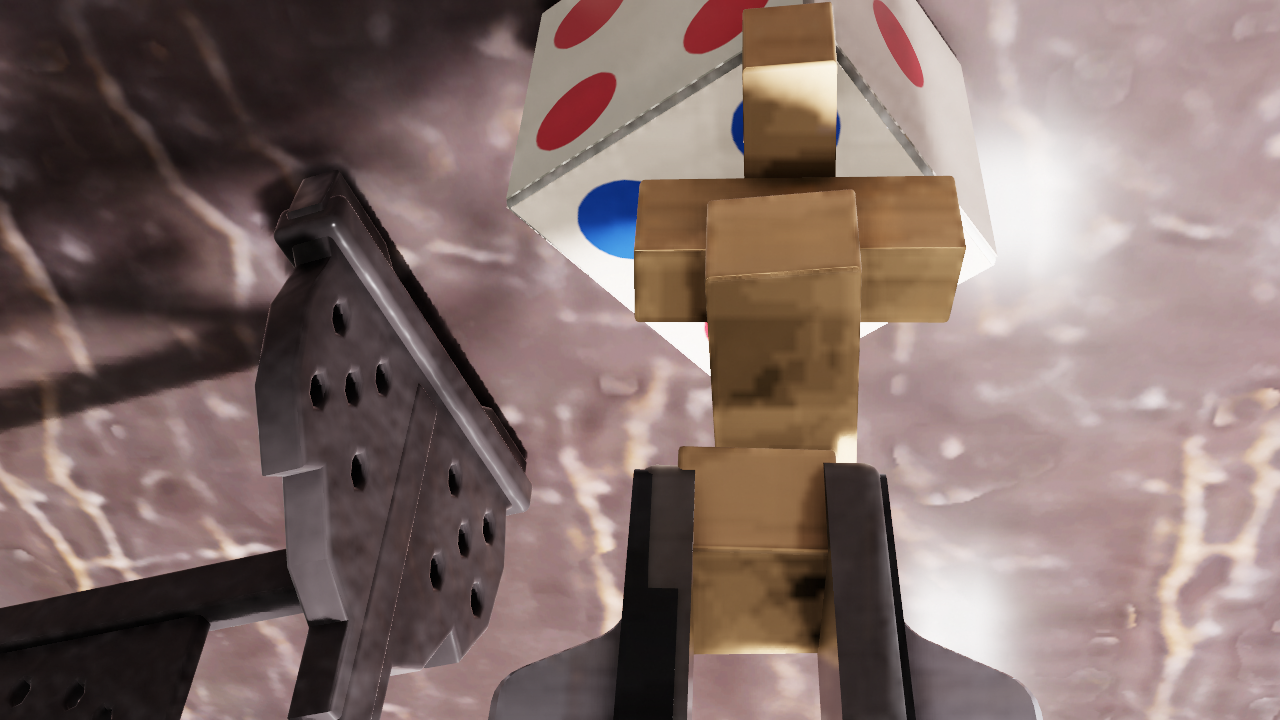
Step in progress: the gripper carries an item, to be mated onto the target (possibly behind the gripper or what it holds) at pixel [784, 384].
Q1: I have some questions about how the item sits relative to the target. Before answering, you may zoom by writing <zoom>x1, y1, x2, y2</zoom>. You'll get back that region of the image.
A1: <zoom>400, 0, 1000, 600</zoom>
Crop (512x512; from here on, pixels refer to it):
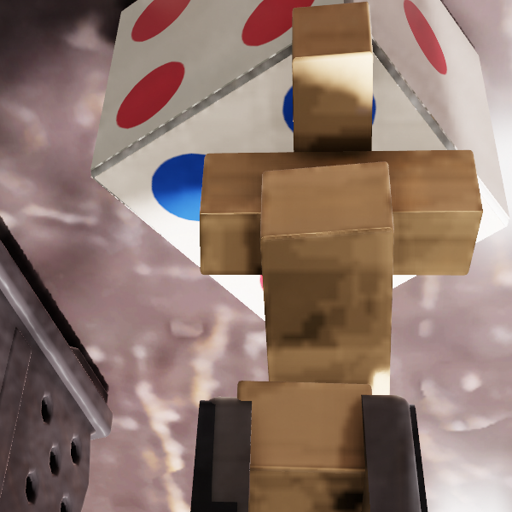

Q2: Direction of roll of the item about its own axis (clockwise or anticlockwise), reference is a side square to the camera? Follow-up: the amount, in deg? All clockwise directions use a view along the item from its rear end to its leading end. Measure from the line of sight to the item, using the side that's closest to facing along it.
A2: 1.0° anticlockwise

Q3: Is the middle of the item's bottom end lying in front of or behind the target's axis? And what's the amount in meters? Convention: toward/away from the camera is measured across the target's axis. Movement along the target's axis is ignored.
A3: 0.005 m behind

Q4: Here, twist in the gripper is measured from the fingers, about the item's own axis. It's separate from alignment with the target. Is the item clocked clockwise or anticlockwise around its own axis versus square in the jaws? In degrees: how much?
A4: 3.2° anticlockwise
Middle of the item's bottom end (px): (306, 426)
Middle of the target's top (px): (327, 328)
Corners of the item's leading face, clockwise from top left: (237, 379), (371, 376), (369, 470), (246, 472)
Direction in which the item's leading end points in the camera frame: [0.04, -0.71, 0.71]
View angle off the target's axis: 45.6°
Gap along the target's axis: 0.014 m
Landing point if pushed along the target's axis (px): (305, 354)
